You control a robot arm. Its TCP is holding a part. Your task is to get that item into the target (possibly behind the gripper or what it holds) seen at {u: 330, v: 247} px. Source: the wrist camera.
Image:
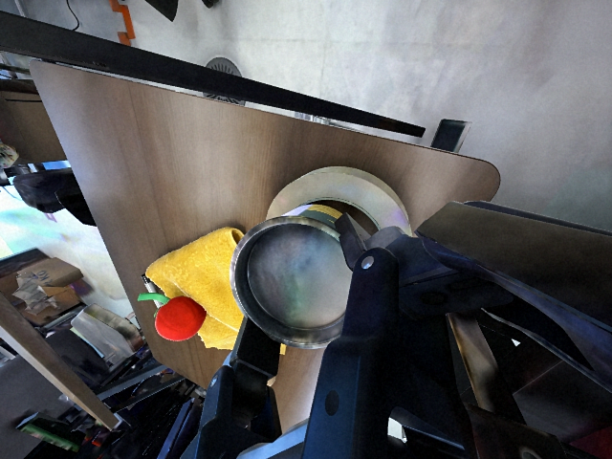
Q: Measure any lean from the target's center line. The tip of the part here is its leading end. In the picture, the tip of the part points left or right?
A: left
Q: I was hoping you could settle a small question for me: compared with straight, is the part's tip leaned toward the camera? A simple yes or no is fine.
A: No
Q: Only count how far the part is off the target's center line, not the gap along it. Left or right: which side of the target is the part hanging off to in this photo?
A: left
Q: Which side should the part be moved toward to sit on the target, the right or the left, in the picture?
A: right
